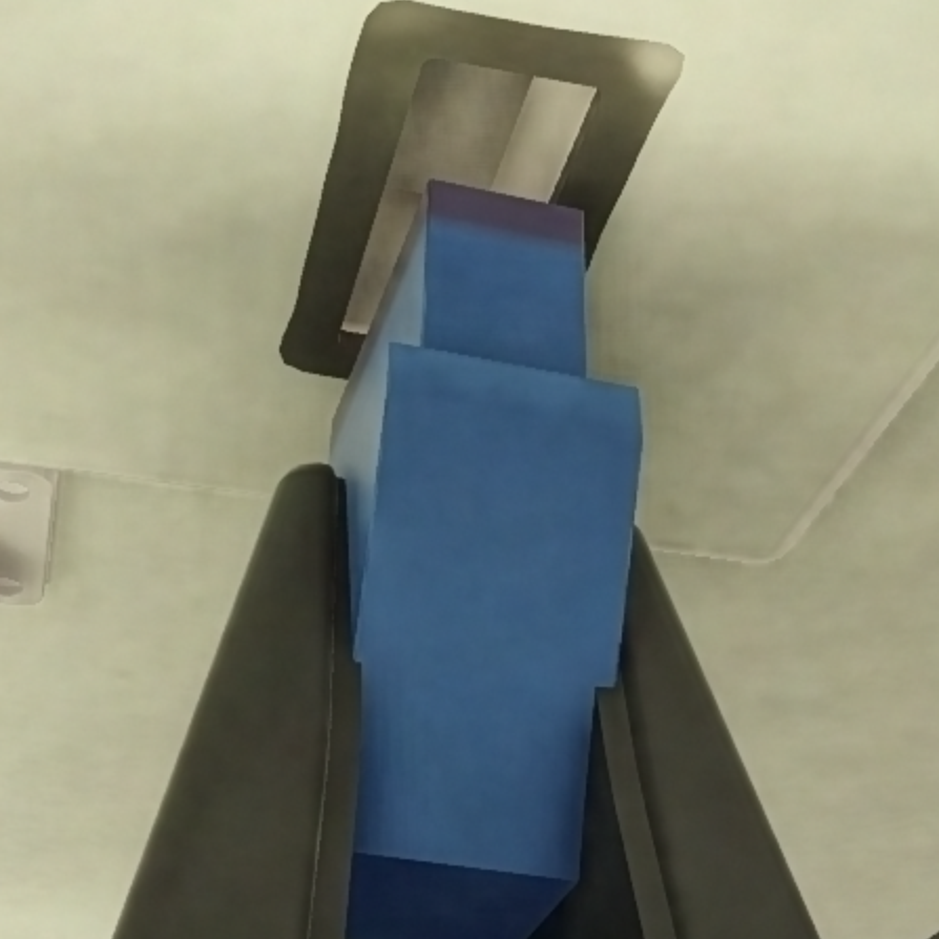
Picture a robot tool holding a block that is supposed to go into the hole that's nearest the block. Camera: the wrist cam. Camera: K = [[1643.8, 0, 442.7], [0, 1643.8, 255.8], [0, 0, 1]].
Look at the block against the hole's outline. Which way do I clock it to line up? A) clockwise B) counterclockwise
B
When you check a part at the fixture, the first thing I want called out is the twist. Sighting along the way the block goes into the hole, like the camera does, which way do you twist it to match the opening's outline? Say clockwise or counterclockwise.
counterclockwise
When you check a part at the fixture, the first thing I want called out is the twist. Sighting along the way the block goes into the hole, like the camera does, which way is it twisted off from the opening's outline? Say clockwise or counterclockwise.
clockwise
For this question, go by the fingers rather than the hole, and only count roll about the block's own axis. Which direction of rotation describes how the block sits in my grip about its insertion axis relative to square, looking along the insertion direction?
Clockwise
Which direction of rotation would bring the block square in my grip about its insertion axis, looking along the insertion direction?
Counterclockwise
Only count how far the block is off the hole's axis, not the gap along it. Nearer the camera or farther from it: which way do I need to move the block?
Nearer the camera.
